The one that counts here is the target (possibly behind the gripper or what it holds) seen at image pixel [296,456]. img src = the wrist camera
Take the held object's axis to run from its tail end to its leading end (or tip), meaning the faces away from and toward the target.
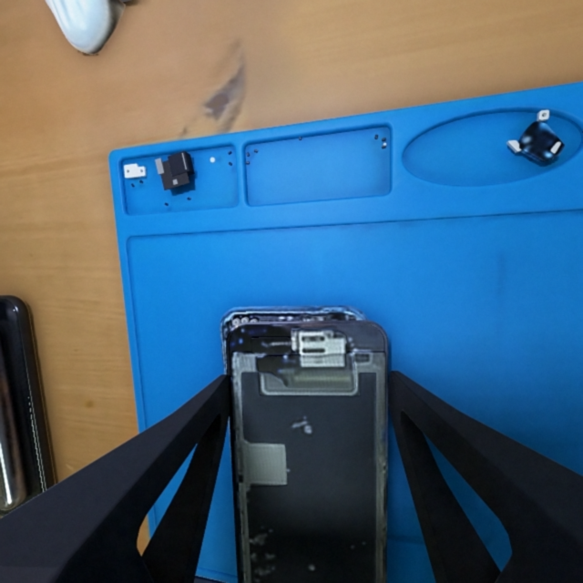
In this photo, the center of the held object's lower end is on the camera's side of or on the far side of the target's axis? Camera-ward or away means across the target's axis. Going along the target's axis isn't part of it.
Far side
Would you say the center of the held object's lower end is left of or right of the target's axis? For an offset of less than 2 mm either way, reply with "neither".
Right
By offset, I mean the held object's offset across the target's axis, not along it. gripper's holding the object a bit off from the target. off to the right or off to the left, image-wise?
to the right
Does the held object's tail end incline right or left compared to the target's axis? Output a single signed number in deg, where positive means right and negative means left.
+8
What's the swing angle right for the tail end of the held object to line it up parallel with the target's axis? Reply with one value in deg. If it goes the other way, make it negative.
-8
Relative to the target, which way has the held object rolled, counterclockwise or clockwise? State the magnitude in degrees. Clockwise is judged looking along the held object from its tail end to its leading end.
Clockwise, 1 deg
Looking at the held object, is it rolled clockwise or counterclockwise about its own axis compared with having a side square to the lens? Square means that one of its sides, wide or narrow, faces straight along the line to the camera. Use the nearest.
Counterclockwise
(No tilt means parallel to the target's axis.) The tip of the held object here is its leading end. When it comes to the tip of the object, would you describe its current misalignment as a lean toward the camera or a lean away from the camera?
Away
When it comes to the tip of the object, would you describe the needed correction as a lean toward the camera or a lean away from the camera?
Toward
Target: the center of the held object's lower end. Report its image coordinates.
(308, 478)
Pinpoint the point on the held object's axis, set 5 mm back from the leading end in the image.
(308, 487)
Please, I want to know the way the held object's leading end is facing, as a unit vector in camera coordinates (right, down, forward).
[0.07, -0.11, 0.99]
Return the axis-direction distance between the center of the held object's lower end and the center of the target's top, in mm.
7.6 mm
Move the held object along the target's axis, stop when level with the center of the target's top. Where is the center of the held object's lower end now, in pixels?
(310, 465)
